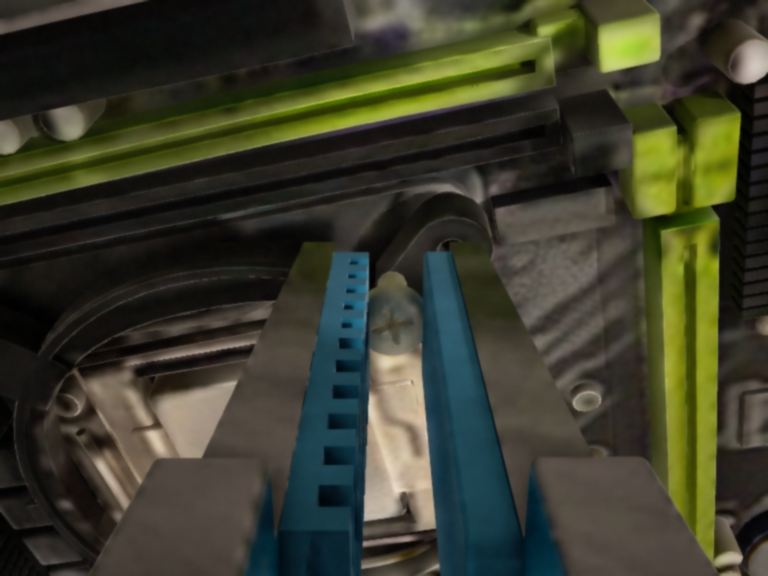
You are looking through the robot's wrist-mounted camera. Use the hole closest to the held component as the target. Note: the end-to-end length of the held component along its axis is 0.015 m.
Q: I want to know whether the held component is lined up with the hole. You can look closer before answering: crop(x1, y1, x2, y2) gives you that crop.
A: crop(270, 230, 510, 470)
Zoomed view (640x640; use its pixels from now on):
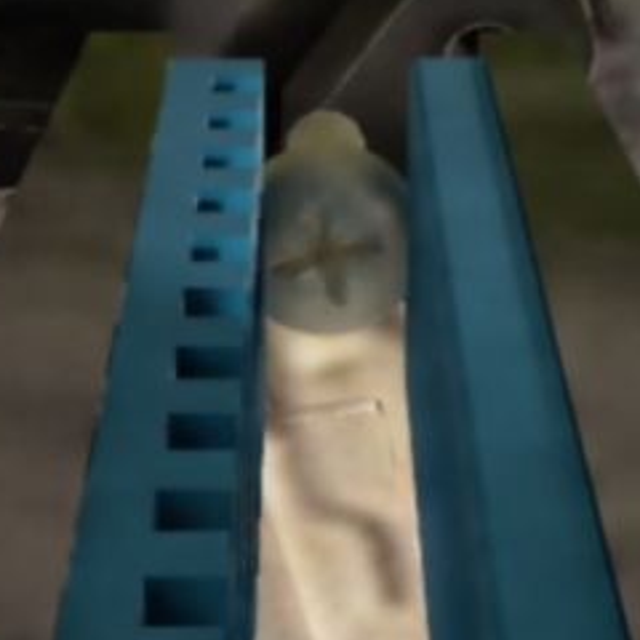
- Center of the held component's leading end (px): (325, 145)
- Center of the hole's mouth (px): (486, 60)
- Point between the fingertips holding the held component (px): (325, 220)
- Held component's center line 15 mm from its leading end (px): (326, 253)
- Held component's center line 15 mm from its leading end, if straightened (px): (327, 335)
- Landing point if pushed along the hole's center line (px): (324, 62)
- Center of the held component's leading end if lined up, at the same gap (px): (497, 143)
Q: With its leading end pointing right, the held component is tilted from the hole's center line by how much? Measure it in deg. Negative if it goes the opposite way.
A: -1.2
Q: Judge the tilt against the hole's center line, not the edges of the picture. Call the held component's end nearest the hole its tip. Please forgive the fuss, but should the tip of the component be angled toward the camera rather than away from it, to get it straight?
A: Yes
